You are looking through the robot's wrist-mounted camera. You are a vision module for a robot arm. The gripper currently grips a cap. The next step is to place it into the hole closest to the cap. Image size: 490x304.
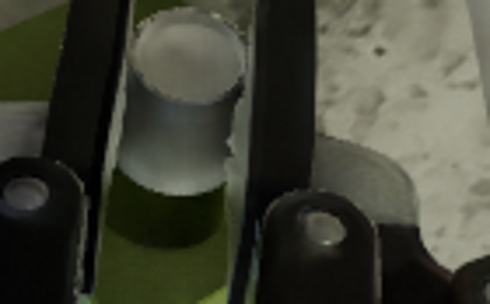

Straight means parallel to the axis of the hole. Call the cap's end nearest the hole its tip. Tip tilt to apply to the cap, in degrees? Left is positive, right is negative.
+7°

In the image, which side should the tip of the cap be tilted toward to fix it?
Left

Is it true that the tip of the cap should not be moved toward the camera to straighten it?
No
